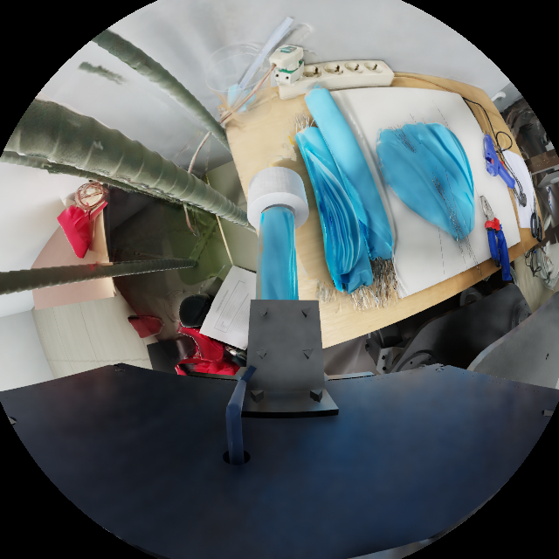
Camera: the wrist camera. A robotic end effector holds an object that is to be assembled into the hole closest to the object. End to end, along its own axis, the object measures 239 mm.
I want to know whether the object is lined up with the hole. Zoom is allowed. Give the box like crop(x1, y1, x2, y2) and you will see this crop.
crop(210, 180, 340, 310)
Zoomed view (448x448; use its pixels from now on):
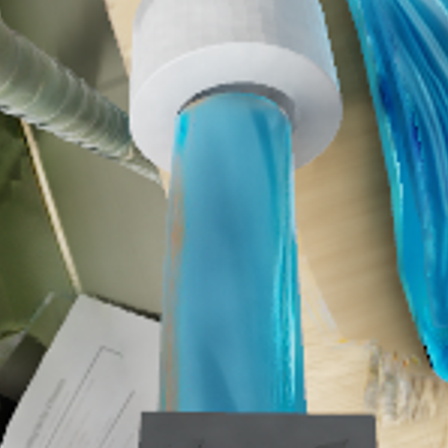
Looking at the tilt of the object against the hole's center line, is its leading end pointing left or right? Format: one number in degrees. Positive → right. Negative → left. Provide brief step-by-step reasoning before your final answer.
Leading end at [232, 125]
50 mm back along its center line: [233, 255]
If it were straight, that would be at [242, 253]
The difference has a component of 9.6 px left
At about 3.42 px/mm, that's 9.6 / 3.42 = 2.8 mm
Its rear end leans asin(2.8 / 50) = 3° that way, so its leading end points right
So: 3
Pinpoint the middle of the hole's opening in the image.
[236, 122]
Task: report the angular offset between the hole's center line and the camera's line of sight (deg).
48
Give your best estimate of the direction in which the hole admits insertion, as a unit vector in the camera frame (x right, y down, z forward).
[-0.07, -0.91, 0.41]
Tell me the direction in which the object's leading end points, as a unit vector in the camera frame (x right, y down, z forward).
[-0.01, -0.92, 0.39]
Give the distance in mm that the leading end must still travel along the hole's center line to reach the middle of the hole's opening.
1.2 mm
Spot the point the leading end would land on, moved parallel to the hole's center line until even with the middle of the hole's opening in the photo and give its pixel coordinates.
[231, 122]
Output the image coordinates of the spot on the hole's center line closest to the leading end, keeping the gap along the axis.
[237, 125]
